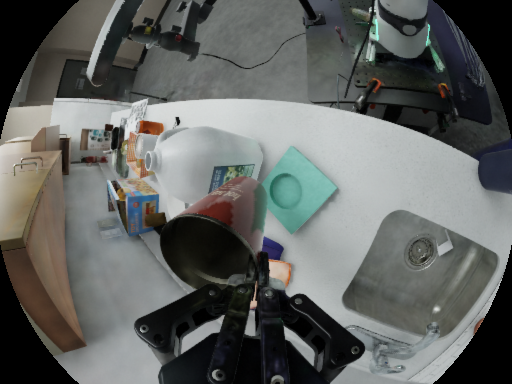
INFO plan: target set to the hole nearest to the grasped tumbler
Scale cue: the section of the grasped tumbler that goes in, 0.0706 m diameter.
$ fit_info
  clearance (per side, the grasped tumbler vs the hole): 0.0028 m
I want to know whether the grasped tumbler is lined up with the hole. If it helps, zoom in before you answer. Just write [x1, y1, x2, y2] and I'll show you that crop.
[80, 40, 330, 290]
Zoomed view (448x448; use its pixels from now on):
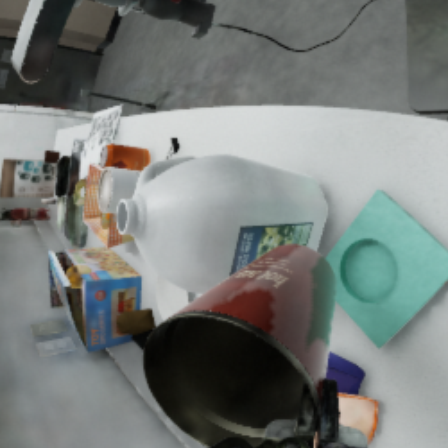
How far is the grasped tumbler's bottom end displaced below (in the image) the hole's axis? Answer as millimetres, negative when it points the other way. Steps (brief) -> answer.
Leading end at (295, 284), hole at (367, 271)
Gap along the axis ≈ 139.1 mm
Pushed straight in, it lands at (368, 270)
Its miss has a component of 0.9 px up in the image
Scale that way ≈ 0.85 px/mm
Offset = 0.9 / 0.85 = 1.1 mm
So: -1.1
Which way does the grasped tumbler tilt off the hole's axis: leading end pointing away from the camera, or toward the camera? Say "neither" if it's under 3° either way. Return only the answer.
Away
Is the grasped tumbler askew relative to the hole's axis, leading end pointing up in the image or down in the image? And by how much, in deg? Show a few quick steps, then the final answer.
Leading end at (295, 284)
50 mm back along its center line: (277, 311)
If it were straight, that would be at (251, 292)
The difference has a component of 23.5 px down in the image
At about 1.46 px/mm, that's 23.5 / 1.46 = 16.1 mm
Its tail end leans asin(16.1 / 50) = 19° that way, so its leading end points up in the image
So: 19° up
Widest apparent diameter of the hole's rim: 64 px
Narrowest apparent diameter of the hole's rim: 58 px
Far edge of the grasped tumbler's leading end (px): (259, 295)
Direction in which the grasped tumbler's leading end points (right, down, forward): [0.18, -0.34, 0.92]
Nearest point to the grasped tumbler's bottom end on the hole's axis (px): (294, 285)
